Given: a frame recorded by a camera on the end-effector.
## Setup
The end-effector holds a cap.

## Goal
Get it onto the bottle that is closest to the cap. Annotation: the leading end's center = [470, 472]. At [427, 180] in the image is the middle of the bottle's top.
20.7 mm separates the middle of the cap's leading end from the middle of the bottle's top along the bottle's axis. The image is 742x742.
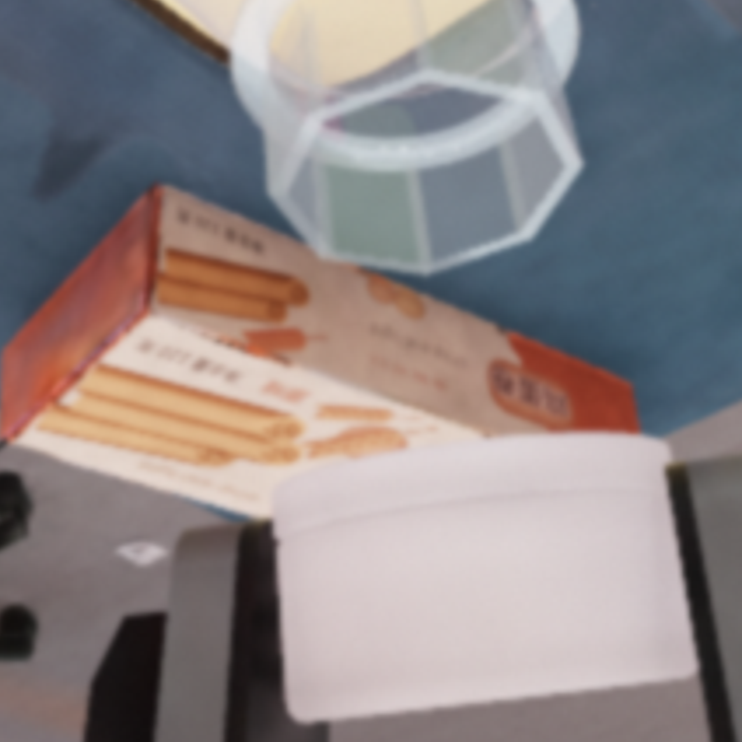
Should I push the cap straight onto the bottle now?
No. Swing the cap's tail end 2° right and 21° closer to the camera, pivoting on its leading end. Shift the cap 12.1 mm closer to the camera. Then push it straight on.
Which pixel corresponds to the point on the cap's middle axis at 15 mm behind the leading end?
[492, 672]
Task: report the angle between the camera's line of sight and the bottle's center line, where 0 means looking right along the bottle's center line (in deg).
50°
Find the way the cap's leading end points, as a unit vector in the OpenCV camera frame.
[-0.11, -0.91, 0.39]
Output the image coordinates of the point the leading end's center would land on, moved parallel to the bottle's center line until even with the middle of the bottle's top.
[439, 266]
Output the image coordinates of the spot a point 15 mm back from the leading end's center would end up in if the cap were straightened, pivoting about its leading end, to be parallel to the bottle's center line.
[498, 655]
